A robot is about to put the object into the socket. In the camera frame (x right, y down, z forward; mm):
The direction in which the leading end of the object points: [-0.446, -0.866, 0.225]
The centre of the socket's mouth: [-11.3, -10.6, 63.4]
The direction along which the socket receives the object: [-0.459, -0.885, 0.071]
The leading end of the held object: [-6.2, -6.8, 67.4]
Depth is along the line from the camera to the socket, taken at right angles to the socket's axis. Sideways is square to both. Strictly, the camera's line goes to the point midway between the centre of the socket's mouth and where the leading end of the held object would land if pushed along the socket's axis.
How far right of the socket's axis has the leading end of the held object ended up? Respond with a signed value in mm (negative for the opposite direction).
+3.0

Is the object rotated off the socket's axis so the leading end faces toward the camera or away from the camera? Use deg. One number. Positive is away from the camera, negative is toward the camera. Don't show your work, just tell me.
+9

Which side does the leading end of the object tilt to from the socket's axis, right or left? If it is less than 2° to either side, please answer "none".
none

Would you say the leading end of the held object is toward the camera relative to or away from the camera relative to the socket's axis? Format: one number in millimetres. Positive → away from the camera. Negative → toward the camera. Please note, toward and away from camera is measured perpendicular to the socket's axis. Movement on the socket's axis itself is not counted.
+4.2
